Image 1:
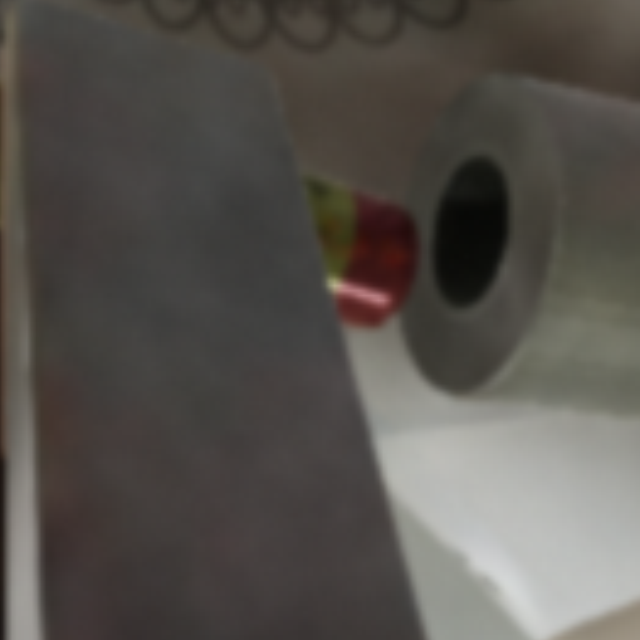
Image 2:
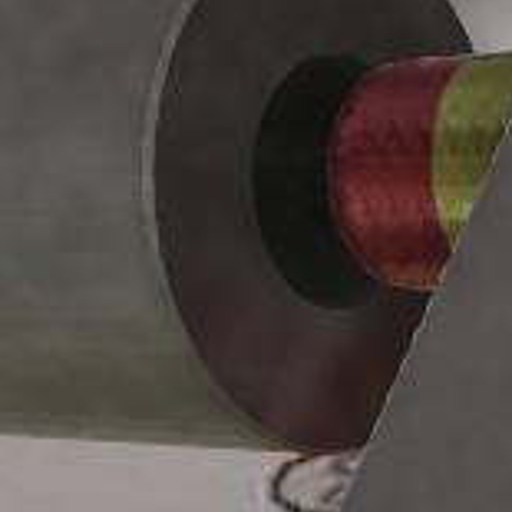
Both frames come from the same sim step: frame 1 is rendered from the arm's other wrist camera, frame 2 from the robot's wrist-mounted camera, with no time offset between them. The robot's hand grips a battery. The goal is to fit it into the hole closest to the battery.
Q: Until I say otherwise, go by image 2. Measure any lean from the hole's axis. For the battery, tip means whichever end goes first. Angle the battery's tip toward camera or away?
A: away
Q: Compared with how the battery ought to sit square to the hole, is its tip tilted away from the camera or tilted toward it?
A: Toward it
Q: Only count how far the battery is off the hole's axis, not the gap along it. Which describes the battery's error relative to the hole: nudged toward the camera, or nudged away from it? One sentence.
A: It's nudged toward the camera.
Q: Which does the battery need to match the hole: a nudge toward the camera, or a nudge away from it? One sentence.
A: It needs a nudge away from the camera.
